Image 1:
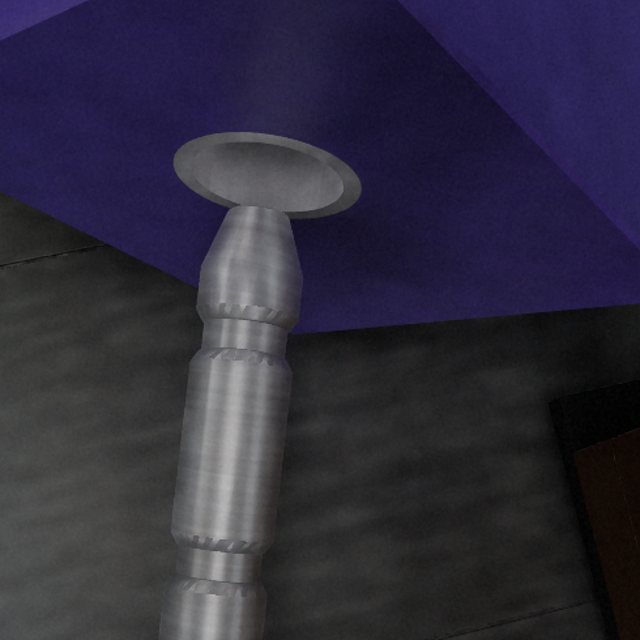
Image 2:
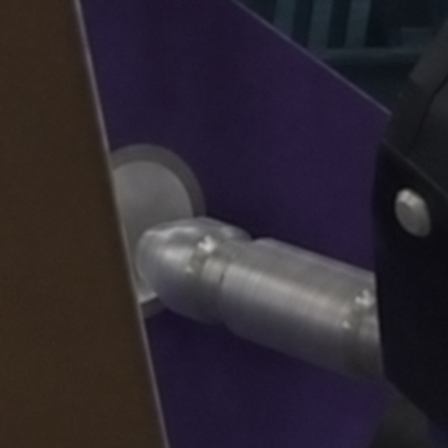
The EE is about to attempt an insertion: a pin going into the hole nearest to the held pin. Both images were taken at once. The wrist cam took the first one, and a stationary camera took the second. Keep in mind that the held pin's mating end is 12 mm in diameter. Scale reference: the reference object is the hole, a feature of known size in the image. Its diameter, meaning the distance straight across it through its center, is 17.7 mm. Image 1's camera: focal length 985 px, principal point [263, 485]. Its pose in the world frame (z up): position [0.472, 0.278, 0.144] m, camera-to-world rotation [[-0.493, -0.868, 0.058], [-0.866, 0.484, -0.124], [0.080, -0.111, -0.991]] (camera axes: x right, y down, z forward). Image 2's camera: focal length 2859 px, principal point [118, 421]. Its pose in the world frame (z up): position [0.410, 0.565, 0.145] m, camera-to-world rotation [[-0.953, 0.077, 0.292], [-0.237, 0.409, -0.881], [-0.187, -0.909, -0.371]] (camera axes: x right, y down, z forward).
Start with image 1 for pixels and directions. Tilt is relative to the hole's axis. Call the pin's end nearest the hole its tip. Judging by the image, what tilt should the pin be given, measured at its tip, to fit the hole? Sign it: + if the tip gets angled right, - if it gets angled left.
2°
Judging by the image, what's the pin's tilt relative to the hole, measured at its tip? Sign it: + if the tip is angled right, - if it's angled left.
-2°
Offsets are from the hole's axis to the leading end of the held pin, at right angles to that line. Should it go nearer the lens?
Yes
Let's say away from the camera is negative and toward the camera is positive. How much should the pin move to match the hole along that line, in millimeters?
+1.9 mm
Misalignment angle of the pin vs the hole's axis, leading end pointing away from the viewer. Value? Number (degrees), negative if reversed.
-6
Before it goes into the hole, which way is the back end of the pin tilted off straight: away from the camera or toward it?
The back end is tilted 6° away from the camera.
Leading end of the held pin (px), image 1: [258, 213]
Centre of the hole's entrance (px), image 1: [267, 179]
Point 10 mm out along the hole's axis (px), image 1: [254, 262]
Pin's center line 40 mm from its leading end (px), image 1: [220, 554]
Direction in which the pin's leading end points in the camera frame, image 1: [0.11, -0.99, 0.01]
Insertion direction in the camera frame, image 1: [0.15, -0.98, 0.12]
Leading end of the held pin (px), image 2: [155, 252]
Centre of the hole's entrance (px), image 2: [137, 232]
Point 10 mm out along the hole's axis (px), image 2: [187, 244]
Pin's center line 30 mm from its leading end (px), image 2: [328, 313]
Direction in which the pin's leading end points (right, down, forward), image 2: [-0.65, -0.28, 0.71]
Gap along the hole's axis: 3.4 mm
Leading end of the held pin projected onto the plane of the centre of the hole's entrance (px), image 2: [138, 248]
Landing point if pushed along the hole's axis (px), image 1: [263, 185]
